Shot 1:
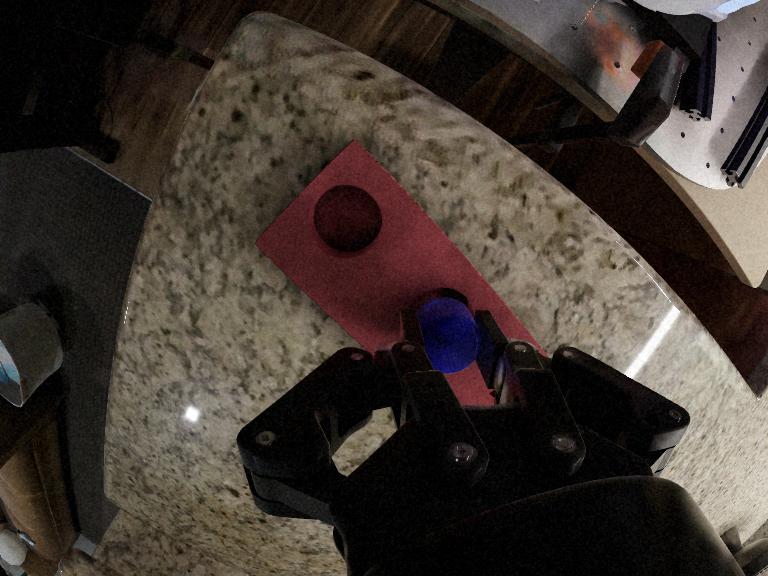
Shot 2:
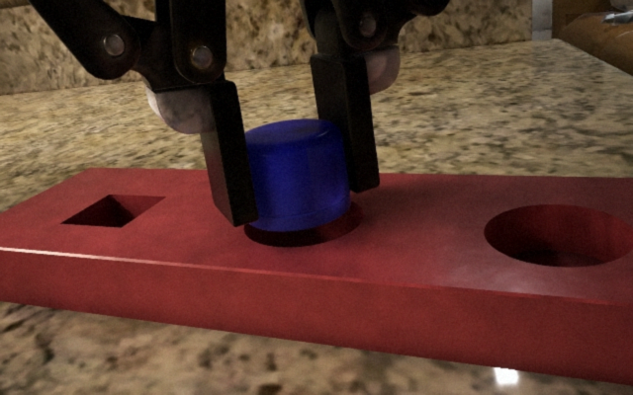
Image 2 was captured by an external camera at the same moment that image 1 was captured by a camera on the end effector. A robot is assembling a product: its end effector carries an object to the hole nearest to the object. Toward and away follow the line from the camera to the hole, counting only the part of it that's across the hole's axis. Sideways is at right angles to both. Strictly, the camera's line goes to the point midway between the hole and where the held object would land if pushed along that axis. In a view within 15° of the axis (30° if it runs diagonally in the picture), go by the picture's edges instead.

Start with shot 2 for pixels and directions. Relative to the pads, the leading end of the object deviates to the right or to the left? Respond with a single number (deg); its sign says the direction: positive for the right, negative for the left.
0
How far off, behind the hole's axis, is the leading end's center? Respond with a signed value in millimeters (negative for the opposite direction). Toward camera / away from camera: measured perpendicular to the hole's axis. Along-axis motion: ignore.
1.4
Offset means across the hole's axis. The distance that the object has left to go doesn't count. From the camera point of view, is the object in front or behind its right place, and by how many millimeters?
Behind, 1.4 mm
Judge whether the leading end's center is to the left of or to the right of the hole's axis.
left
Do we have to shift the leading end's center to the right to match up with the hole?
yes
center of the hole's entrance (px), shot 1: (440, 320)
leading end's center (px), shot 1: (442, 325)
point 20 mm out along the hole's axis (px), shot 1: (446, 338)
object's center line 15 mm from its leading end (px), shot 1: (447, 339)
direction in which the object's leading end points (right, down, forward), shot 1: [-0.01, -0.33, 0.94]
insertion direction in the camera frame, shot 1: [0.01, -0.32, 0.95]
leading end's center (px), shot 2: (298, 208)
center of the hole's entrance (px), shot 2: (303, 219)
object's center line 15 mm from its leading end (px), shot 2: (290, 159)
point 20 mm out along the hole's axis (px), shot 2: (294, 153)
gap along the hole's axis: 3.0 mm
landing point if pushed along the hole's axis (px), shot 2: (299, 218)
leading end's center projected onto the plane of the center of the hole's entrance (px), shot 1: (441, 323)
